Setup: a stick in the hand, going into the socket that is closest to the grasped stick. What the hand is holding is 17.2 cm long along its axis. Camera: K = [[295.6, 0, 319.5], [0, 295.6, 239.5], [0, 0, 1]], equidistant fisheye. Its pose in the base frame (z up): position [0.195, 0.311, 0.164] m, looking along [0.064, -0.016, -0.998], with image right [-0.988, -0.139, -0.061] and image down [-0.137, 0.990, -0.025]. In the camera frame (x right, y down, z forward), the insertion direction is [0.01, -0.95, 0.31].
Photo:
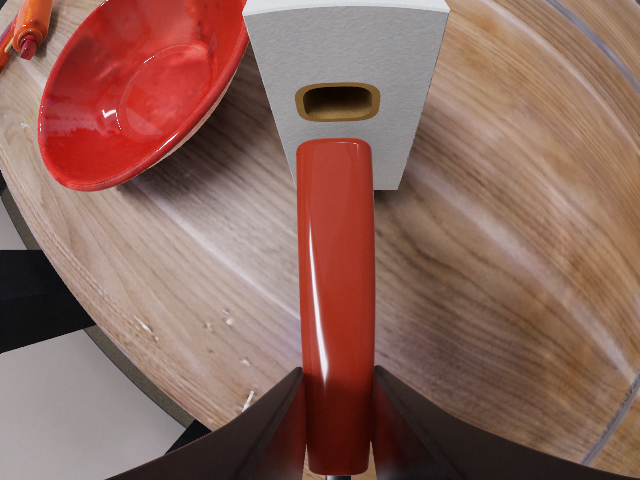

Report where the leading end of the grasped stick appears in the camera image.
[333, 144]

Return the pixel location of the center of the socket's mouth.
[337, 103]

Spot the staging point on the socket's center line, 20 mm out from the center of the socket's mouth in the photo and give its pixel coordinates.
[339, 155]

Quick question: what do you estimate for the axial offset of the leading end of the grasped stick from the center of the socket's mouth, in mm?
15.9

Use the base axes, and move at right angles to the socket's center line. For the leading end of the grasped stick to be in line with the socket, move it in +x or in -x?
-x

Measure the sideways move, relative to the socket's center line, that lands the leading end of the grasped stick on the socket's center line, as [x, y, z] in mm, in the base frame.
[-1.6, -0.2, 0.0]

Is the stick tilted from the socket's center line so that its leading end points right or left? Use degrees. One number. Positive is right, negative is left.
-1

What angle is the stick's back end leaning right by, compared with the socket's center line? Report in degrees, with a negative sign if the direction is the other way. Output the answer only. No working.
1

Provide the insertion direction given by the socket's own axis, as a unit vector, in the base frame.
[0.14, -0.95, -0.29]

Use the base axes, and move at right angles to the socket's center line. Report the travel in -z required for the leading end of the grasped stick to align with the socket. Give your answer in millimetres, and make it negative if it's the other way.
0.0

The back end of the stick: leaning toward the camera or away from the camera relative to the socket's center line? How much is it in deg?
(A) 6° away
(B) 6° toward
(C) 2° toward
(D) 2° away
A

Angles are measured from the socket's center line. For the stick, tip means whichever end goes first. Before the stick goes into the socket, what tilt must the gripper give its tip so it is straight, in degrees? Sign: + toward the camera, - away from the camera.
-6°
